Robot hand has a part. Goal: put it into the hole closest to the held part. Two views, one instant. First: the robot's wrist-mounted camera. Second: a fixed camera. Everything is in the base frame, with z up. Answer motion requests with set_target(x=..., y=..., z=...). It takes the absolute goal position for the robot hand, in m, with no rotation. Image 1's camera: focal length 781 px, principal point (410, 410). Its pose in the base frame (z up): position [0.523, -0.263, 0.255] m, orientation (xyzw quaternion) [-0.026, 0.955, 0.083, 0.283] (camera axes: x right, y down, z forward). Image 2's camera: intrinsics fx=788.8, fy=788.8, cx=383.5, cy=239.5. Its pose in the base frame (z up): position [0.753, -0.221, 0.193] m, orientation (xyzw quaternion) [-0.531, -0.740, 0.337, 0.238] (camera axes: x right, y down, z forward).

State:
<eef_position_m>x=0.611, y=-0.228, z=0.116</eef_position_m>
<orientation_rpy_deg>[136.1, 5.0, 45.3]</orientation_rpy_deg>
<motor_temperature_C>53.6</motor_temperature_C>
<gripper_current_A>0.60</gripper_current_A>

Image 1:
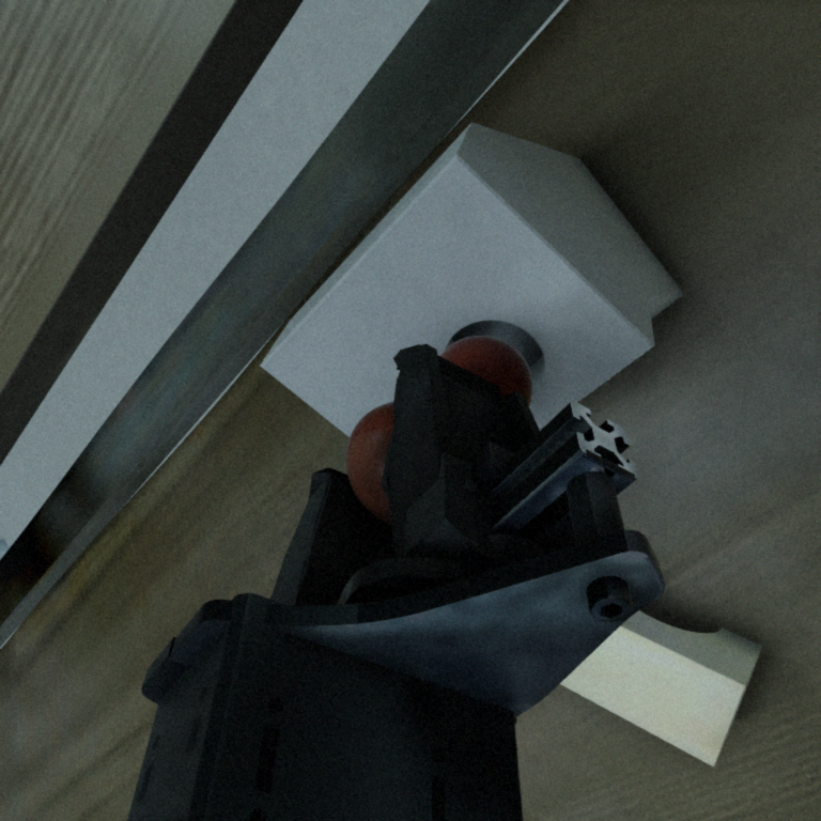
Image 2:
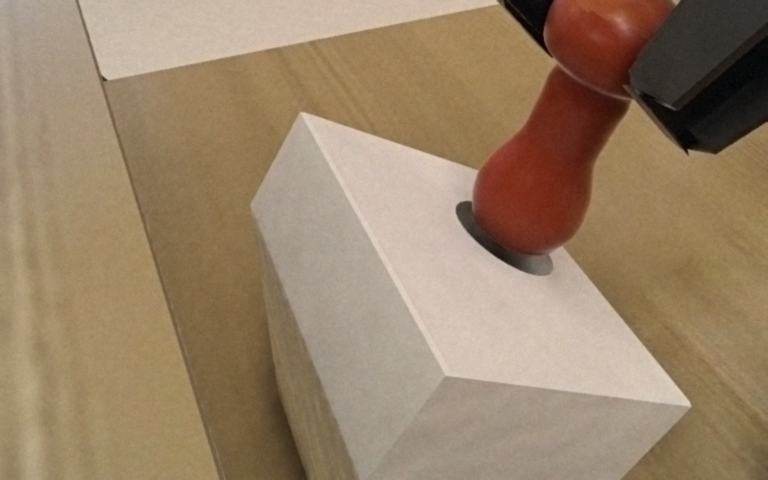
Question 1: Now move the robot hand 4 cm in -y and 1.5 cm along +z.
set_target(x=0.611, y=-0.268, z=0.131)

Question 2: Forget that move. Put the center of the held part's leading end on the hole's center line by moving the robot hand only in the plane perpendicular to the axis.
set_target(x=0.611, y=-0.228, z=0.116)
